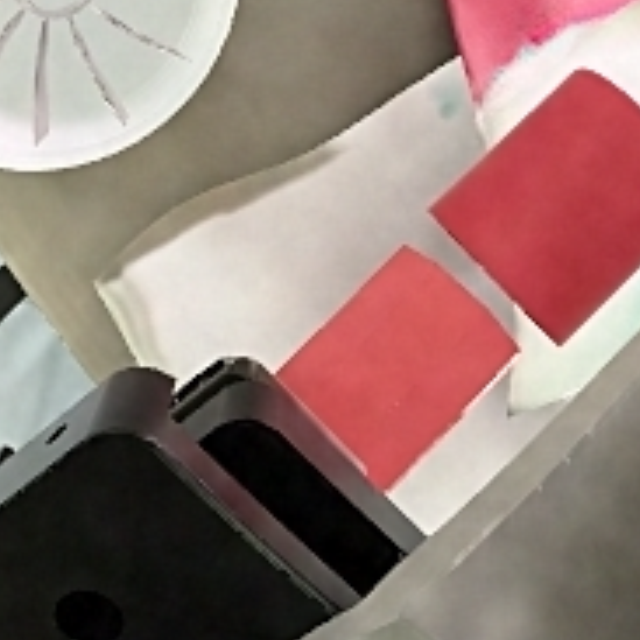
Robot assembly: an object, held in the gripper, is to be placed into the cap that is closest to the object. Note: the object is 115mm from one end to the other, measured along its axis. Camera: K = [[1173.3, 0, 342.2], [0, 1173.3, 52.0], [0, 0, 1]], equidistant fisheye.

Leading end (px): (461, 303)
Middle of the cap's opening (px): (492, 279)
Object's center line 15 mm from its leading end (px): (399, 366)
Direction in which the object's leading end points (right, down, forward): [0.70, -0.67, 0.24]
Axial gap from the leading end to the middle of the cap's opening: 6.7 mm
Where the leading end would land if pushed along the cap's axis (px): (490, 275)
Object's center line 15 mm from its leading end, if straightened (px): (396, 363)
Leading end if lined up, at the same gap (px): (465, 305)
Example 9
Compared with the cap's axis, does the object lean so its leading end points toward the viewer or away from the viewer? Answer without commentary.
Away
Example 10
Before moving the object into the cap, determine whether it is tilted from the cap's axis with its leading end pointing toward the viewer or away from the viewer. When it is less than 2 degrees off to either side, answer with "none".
Away
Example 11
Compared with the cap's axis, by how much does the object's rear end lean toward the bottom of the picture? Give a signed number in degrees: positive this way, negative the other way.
+2.8
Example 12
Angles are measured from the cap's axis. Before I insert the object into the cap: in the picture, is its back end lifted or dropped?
Dropped
